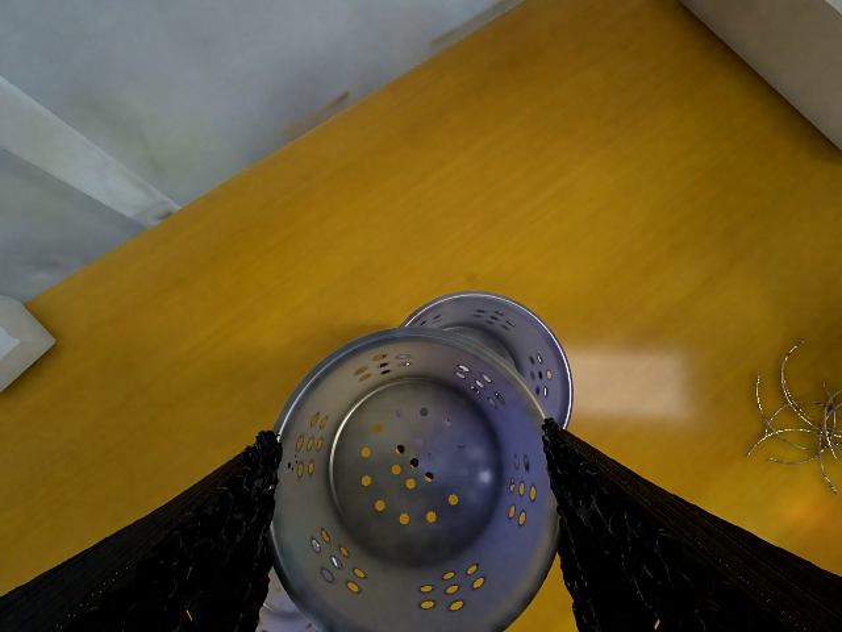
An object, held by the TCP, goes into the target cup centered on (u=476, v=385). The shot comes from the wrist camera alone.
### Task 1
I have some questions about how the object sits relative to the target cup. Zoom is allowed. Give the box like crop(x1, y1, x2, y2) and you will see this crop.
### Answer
crop(180, 162, 650, 632)
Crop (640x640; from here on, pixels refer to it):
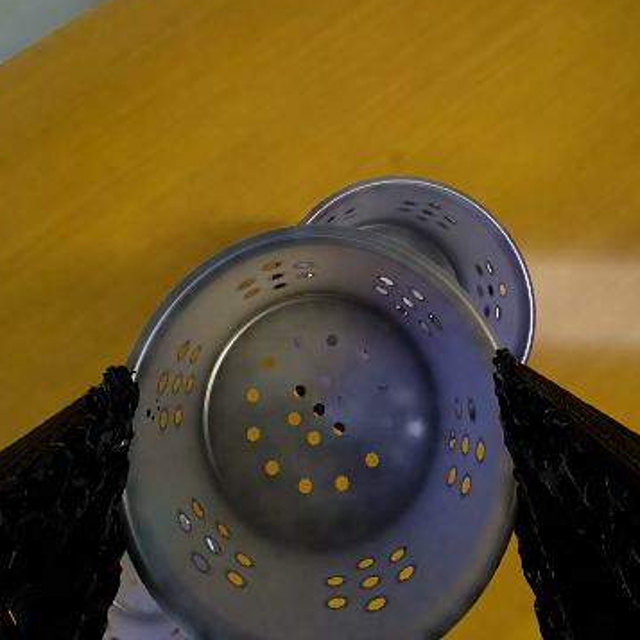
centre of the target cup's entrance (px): (404, 304)
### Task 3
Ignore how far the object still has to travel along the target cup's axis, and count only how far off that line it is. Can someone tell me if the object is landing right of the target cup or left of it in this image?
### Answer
It's landing left of it.
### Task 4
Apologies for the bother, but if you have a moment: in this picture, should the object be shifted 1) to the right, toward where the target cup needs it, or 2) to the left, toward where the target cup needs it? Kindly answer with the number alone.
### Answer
1
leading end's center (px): (319, 409)
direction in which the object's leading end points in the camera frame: [-0.01, 0.34, 0.94]
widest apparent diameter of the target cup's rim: 253 px
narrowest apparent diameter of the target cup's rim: 241 px
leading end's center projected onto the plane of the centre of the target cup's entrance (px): (319, 402)
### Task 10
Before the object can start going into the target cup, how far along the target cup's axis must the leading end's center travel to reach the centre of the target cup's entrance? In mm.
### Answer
Can't tell exactly from nearly end-on: probably 0 to 11 mm. A look from the side would settle it.
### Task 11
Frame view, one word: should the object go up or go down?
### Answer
up
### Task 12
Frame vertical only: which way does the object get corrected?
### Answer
Toward the top
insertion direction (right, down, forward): [-0.02, 0.17, 0.99]
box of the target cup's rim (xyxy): [282, 185, 524, 434]
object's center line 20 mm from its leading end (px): (318, 414)
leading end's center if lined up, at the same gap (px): (409, 305)
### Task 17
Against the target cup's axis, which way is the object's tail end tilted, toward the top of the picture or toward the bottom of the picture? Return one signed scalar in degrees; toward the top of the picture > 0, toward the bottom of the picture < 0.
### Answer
10
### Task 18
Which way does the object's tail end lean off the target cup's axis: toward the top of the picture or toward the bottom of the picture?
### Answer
up
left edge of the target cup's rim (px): (280, 304)
